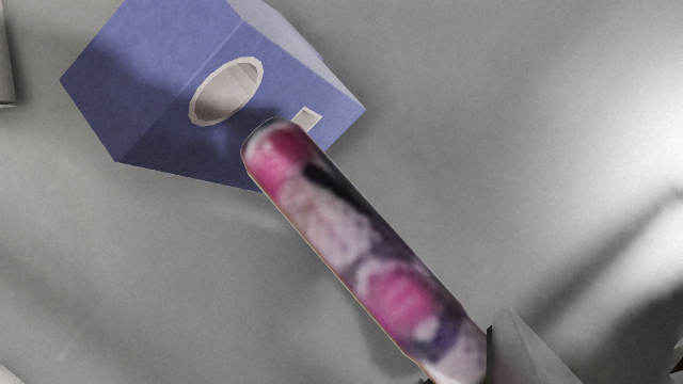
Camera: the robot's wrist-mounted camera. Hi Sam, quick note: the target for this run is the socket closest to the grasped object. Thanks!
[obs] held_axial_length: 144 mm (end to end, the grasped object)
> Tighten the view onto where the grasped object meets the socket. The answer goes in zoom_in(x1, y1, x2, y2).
zoom_in(130, 0, 470, 340)
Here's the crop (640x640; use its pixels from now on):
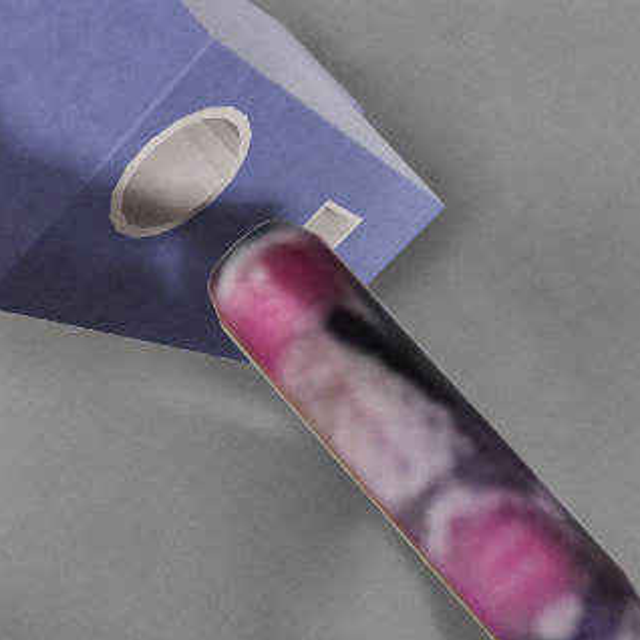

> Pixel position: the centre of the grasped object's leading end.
(247, 255)

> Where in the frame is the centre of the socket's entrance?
(182, 174)

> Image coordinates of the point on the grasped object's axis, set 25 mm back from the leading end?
(379, 404)

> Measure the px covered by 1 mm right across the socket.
7.9

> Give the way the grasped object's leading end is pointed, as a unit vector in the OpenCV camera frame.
[-0.65, -0.73, 0.21]

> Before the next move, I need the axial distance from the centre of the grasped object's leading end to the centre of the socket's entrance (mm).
14.8

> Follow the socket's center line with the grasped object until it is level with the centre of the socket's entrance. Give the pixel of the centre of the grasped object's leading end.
(181, 175)

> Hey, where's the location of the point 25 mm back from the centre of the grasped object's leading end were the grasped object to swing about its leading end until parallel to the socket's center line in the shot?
(370, 403)

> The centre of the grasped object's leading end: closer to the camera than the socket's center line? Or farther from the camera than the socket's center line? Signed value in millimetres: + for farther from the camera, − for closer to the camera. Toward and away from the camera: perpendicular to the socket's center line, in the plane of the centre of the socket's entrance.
0.2

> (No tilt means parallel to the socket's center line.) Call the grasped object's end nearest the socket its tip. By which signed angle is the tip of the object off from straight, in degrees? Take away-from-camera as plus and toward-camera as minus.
-7°

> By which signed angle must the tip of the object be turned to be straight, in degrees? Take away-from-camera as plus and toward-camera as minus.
+7°
